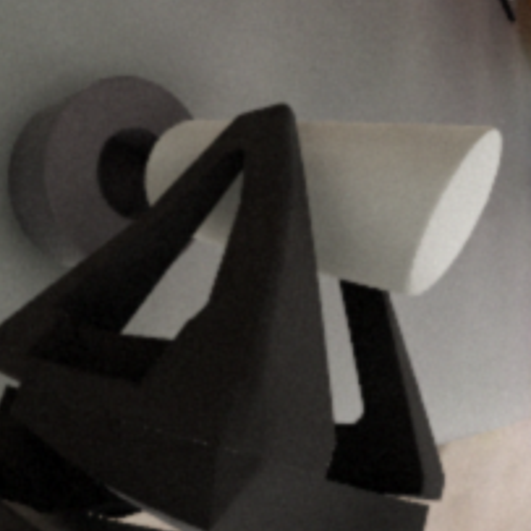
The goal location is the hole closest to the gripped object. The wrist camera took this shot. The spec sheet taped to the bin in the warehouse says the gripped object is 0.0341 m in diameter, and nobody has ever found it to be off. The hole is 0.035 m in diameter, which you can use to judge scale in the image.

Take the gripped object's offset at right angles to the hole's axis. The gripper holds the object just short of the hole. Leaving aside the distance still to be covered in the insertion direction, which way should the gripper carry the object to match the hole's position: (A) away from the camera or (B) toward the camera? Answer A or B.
A
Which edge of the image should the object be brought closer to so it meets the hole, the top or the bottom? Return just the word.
top
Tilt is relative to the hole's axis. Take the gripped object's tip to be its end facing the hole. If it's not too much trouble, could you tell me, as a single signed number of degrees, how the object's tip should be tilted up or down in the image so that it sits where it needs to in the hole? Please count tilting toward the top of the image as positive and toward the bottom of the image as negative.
-9.7°
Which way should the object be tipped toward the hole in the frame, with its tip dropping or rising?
dropping
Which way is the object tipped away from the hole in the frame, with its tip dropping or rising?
rising
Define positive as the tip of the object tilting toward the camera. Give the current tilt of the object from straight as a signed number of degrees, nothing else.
-4.3
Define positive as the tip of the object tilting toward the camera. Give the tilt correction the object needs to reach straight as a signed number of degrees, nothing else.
4.3
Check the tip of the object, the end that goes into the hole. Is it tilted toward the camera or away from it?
Away from it
